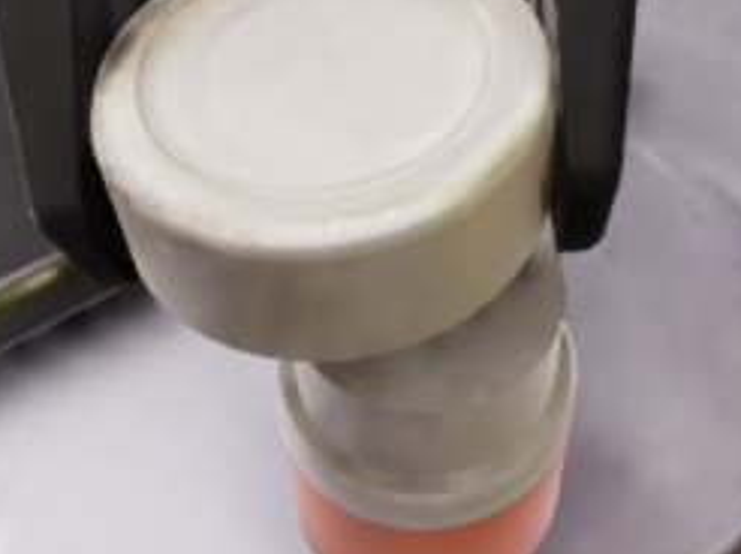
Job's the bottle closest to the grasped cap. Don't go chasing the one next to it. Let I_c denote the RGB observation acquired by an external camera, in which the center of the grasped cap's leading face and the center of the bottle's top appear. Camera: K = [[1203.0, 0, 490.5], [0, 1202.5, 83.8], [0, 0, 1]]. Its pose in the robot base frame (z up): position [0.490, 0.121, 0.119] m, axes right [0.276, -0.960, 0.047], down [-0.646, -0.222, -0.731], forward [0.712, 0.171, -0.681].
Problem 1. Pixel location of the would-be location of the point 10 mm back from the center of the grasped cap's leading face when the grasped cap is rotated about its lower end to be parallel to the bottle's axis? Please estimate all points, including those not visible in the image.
(337, 85)

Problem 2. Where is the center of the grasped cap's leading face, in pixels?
(342, 183)

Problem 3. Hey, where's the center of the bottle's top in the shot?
(426, 286)

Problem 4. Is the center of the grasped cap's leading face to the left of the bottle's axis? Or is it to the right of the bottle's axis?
left

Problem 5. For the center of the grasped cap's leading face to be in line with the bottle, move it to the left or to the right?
right

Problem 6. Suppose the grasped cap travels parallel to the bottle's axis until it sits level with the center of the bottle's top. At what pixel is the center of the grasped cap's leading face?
(349, 315)

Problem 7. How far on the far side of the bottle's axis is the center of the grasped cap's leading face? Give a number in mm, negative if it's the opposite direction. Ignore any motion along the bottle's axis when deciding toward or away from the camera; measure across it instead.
-2.7

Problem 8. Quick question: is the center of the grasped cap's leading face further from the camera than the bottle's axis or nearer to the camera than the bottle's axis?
nearer

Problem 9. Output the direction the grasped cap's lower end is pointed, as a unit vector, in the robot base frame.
[0.01, -0.06, -1.00]

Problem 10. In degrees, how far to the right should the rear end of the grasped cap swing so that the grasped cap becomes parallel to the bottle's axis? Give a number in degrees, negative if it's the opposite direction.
3

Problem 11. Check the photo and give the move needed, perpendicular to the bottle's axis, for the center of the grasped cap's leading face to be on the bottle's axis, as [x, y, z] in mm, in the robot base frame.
[4.8, -5.2, 0.0]

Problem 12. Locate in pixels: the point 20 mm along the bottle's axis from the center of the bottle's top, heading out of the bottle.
(429, 122)

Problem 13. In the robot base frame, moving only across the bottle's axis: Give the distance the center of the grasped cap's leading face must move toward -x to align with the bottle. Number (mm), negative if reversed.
-4.8

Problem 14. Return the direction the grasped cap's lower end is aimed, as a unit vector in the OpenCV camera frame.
[0.01, 0.74, 0.68]

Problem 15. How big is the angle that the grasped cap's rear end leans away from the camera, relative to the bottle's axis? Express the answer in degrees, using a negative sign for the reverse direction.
1

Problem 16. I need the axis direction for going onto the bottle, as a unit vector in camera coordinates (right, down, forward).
[-0.05, 0.73, 0.68]
